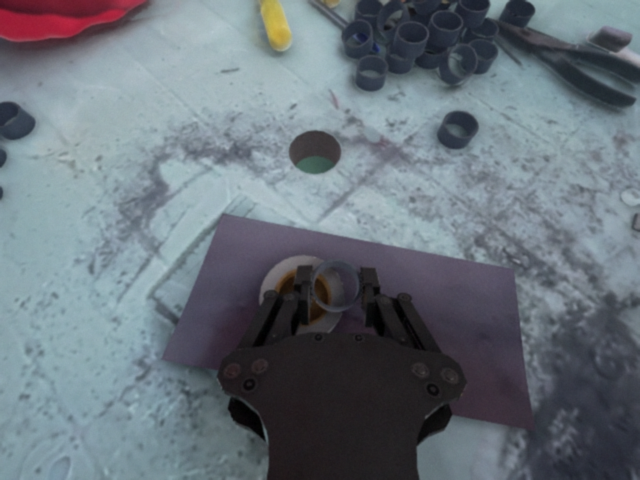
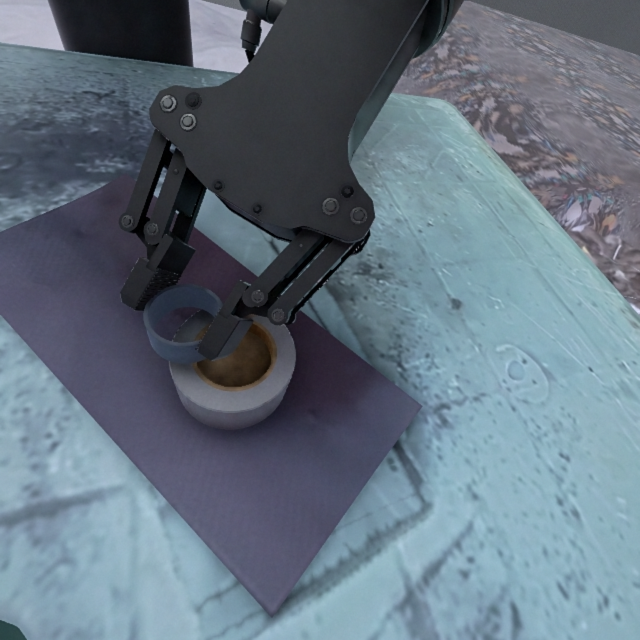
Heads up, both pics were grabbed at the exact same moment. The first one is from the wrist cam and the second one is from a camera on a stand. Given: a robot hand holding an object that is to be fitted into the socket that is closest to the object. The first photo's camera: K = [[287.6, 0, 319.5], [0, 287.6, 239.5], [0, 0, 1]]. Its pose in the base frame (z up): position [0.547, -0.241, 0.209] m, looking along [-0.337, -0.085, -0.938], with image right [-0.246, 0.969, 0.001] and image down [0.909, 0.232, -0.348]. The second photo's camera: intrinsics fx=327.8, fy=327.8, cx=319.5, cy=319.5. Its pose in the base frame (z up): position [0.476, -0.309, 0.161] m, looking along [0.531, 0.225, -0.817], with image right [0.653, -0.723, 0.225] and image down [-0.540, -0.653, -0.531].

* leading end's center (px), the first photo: (335, 287)
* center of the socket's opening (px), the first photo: (302, 296)
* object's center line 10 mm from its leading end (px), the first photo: (335, 284)
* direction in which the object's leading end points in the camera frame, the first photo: [0.01, 0.31, 0.95]
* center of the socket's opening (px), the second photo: (235, 351)
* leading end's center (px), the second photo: (188, 332)
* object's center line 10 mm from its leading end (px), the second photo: (186, 319)
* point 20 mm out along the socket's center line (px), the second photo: (236, 328)
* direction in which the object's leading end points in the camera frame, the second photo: [-0.26, 0.55, 0.80]
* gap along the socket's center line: 3.1 mm
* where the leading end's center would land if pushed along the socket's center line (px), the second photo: (188, 335)
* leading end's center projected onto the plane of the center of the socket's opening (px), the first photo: (335, 288)
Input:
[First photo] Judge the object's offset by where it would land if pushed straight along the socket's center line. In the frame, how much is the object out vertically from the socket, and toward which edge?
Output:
4.9 mm, toward the top edge
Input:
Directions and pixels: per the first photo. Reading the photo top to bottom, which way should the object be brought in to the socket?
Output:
Toward the bottom
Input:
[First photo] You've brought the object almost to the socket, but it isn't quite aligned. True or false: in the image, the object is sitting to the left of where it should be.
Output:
False
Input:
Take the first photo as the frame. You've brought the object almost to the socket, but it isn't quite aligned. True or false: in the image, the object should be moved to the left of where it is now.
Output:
True
